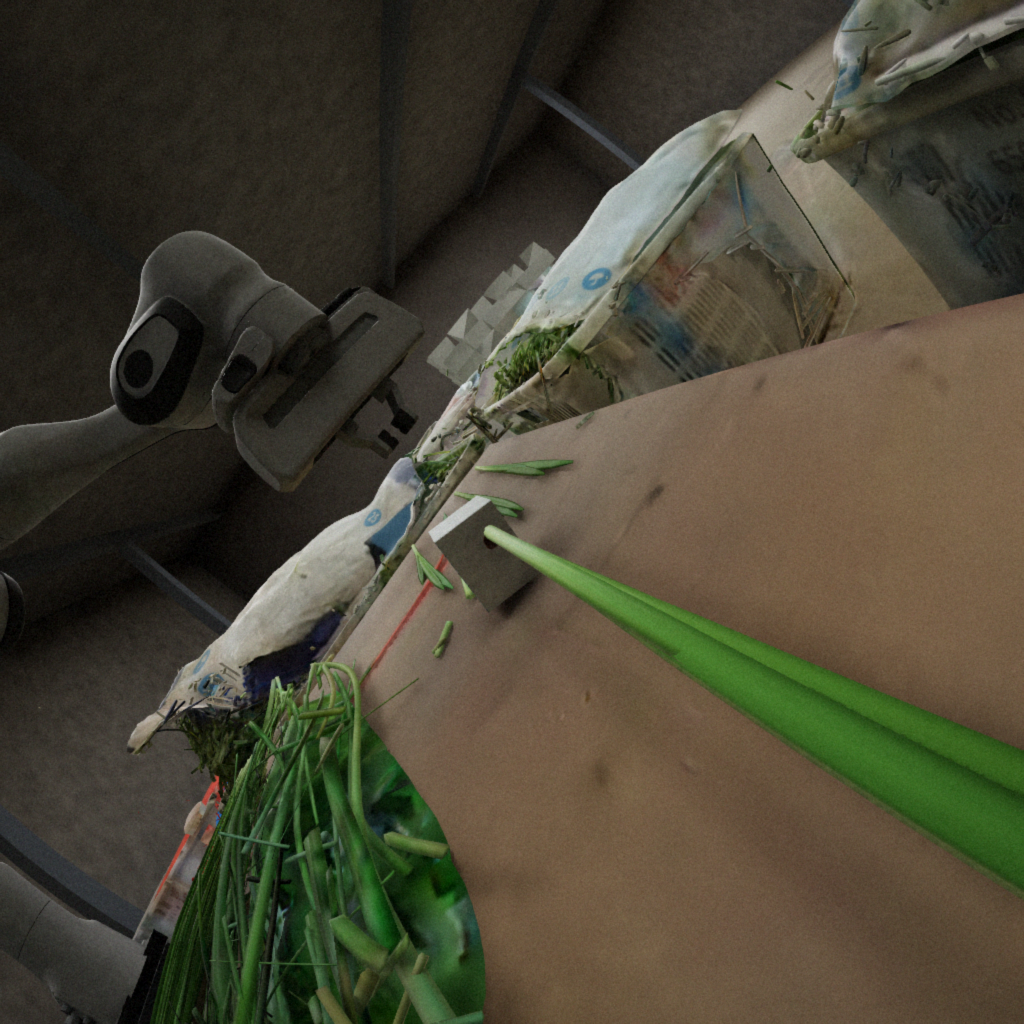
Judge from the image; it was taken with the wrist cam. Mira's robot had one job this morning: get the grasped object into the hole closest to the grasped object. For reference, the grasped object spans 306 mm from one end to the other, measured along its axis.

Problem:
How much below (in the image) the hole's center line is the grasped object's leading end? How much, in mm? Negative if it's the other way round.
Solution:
-5

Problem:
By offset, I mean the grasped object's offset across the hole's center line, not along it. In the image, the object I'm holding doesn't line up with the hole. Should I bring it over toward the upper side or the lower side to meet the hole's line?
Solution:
lower

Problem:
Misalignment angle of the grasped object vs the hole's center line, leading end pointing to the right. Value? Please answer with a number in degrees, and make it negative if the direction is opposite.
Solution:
-1

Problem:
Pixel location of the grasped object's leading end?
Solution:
(489, 531)

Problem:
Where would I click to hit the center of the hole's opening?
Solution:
(491, 539)

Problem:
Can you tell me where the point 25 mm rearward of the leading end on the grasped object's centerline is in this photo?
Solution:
(506, 541)

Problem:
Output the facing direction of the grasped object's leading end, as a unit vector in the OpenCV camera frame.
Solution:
[-0.24, -0.08, 0.97]

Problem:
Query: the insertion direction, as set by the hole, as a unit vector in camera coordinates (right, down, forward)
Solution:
[-0.22, -0.08, 0.97]

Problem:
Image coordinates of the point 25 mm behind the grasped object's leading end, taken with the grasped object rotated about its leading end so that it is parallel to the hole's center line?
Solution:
(504, 541)

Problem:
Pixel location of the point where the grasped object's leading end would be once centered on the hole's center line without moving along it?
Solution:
(499, 544)

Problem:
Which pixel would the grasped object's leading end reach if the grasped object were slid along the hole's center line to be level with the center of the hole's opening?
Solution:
(482, 527)
